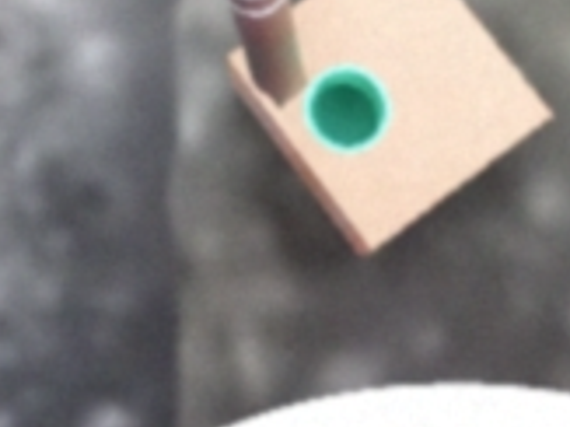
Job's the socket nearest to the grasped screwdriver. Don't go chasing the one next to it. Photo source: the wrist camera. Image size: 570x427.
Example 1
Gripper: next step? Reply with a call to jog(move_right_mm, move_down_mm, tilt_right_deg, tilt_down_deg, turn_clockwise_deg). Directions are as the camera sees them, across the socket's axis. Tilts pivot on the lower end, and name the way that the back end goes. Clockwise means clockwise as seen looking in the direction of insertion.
jog(8.3, -0.4, 4, 10, 0)
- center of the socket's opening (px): (347, 108)
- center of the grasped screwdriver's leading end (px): (284, 100)
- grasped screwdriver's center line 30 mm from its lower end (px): (266, 27)
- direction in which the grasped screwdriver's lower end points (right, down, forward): [0.18, 0.41, 0.89]
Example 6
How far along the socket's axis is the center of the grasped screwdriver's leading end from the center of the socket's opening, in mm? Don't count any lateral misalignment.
Hard to tell from nearly end-on: roughly 0 to 23 mm. A look from the side would help.
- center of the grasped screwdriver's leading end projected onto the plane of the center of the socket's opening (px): (284, 112)
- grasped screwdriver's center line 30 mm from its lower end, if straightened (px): (285, 76)
